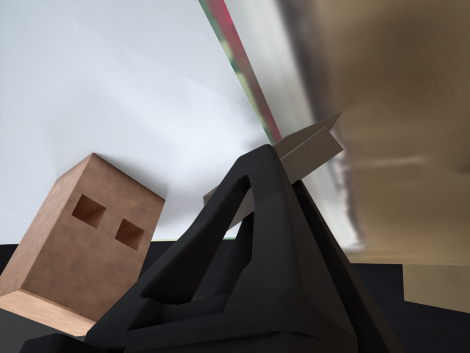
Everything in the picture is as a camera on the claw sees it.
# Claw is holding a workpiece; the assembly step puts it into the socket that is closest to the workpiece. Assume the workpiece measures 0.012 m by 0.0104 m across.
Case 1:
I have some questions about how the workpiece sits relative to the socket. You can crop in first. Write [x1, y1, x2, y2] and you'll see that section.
[50, 60, 320, 330]
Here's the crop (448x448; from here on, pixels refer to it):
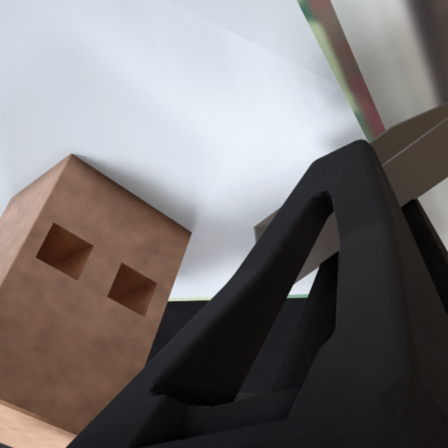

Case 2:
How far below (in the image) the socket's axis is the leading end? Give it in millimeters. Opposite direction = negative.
5.0

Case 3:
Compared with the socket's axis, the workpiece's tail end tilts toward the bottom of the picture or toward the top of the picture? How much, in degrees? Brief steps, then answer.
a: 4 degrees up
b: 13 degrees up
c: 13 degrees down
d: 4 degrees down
Leading end at (272, 256)
30 mm back along its center line: (379, 180)
If it were straight, that would be at (376, 217)
The difference has a component of 33.9 px toward the top of the picture
At about 4.95 px/mm, that's 33.9 / 4.95 = 6.8 mm
Its tail end leans asin(6.8 / 30) = 13° that way, so its leading end points toward the bottom of the picture
Final answer: b

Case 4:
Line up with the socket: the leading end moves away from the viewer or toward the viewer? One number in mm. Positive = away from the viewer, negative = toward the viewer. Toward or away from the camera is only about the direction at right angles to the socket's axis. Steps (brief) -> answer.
Leading end at (272, 256), socket at (133, 289)
Gap along the axis ≈ 61.7 mm
Pushed straight in, it lands at (127, 310)
Its miss has a component of 12.2 px toward the viewer
Scale that way ≈ 3.05 px/mm
Offset = 12.2 / 3.05 = 4.0 mm
Final answer: 4.0

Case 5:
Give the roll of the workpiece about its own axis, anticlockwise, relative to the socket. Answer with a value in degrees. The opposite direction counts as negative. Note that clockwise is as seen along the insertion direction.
1

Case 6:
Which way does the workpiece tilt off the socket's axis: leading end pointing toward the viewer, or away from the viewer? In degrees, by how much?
toward, 19 degrees

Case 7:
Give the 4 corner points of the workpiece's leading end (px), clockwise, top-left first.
(253, 227), (287, 253), (292, 285), (256, 258)

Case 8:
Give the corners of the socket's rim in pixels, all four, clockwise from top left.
(121, 262), (157, 283), (144, 317), (107, 296)

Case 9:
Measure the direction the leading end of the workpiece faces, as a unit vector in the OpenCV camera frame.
[-0.76, 0.56, 0.32]
